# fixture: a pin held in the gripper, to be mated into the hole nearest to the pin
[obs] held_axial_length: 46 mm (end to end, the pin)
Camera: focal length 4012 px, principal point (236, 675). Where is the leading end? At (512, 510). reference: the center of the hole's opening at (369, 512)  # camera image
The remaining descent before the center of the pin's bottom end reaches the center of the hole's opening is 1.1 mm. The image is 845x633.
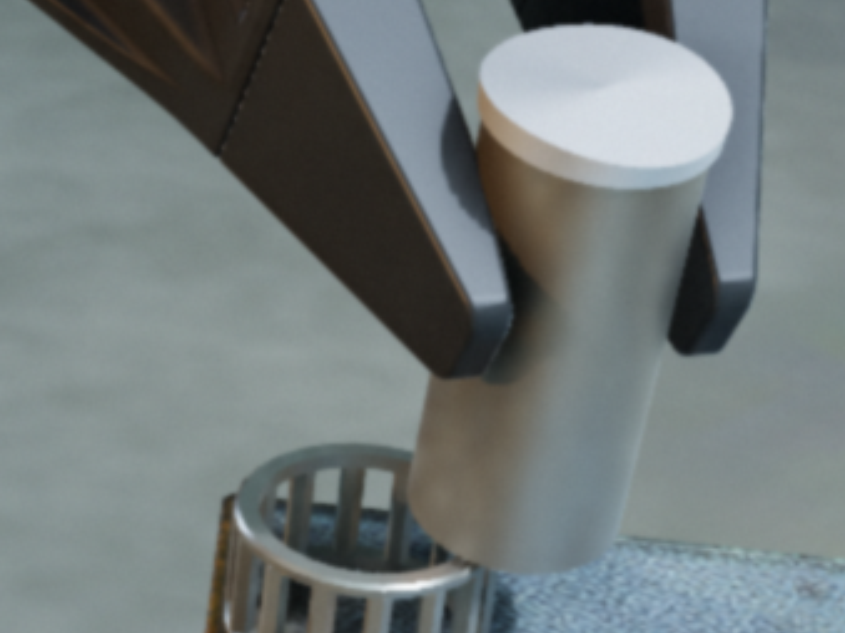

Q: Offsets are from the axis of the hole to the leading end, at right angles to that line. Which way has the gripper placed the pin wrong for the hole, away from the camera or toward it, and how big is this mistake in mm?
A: Away from the camera, 1.7 mm.
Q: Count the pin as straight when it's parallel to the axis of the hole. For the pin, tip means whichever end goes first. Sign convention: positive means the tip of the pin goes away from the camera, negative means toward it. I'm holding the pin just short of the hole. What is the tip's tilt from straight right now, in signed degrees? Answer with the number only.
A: 6
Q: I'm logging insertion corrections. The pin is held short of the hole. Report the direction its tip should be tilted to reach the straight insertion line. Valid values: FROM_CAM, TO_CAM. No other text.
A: TO_CAM
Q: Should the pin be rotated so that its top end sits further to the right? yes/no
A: no
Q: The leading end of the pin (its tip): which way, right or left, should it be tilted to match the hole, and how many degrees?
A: Right, 3°
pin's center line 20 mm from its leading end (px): (551, 335)
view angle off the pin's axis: 52°
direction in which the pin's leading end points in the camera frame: [-0.13, 0.75, 0.65]
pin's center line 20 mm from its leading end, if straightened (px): (539, 320)
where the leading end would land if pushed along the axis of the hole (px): (510, 520)
